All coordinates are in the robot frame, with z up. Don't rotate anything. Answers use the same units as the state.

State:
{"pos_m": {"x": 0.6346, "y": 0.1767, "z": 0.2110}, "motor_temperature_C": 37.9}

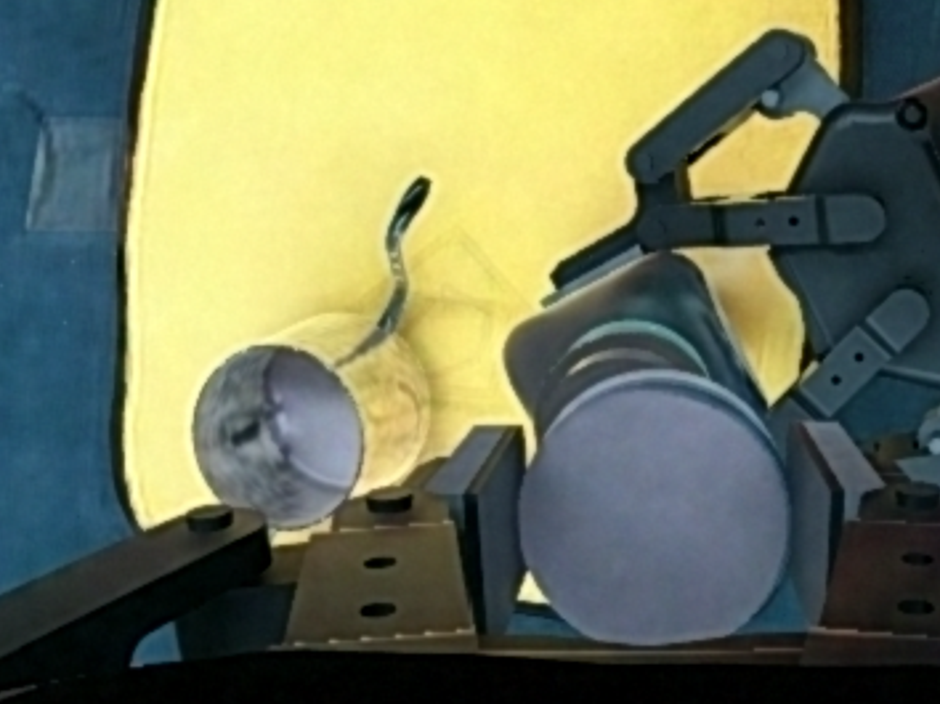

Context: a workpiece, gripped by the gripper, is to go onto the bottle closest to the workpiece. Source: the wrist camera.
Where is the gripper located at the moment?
{"x": 0.6346, "y": 0.1767, "z": 0.2110}
